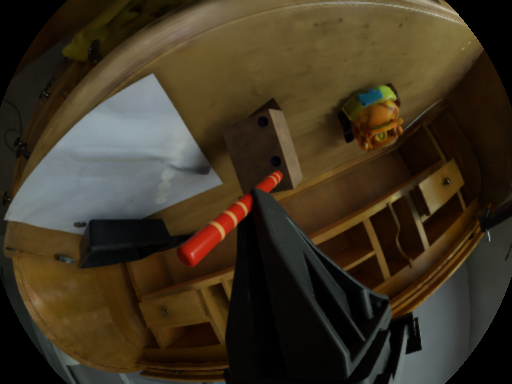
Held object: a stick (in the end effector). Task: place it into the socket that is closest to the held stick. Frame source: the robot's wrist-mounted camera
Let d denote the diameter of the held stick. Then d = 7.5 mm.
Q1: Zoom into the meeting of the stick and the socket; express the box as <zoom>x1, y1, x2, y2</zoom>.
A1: <zoom>240, 130, 340, 230</zoom>
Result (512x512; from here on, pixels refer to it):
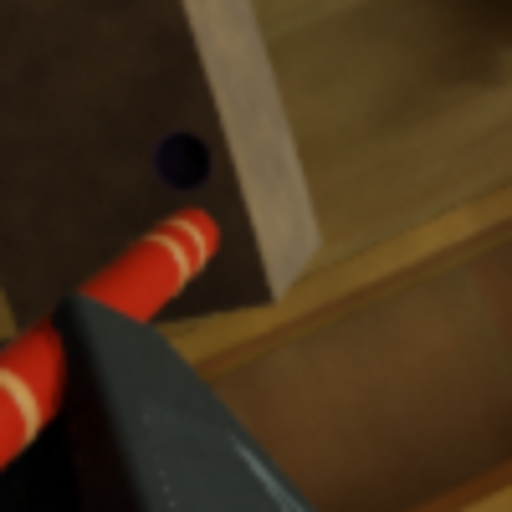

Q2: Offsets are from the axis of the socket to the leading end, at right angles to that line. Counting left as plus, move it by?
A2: 8.7 mm

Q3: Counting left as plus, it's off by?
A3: -8.7 mm

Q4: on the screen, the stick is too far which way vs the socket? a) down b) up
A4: a

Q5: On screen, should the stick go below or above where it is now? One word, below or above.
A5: above

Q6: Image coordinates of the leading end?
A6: (193, 232)

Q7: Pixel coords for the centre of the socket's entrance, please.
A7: (182, 161)

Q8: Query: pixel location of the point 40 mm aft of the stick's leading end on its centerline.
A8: (56, 355)

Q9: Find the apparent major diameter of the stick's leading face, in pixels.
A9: 57 px

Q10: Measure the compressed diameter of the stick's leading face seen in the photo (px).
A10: 51 px

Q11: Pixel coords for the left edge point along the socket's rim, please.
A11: (155, 158)

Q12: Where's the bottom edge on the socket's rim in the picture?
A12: (181, 189)

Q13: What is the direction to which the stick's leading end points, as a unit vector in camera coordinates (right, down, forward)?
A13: [0.41, -0.35, 0.84]

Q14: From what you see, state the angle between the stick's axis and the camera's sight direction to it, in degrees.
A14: 24°

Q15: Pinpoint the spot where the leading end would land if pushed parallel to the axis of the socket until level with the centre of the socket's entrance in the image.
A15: (237, 196)

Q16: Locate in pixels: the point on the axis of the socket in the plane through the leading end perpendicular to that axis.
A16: (130, 192)
